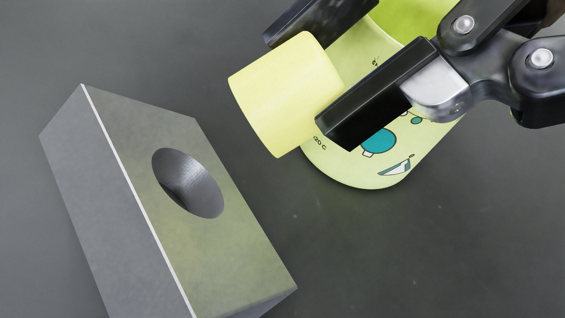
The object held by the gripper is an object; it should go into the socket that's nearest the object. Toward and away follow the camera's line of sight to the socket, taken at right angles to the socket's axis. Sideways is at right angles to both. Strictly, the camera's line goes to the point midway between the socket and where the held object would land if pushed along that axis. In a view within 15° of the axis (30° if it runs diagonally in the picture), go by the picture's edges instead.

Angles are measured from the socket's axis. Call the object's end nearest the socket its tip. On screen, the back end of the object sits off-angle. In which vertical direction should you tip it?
Up

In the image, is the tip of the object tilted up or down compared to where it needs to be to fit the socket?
up

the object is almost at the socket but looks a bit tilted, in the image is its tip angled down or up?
its tip is angled up.

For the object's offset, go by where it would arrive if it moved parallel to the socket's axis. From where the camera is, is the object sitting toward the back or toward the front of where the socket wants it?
front

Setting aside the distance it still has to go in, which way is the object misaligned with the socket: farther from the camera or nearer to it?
Nearer

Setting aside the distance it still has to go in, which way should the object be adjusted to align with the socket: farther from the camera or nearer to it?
Farther

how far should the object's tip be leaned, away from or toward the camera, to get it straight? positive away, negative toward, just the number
+9.3°

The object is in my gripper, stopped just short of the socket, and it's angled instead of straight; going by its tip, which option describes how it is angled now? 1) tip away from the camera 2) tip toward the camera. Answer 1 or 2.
2
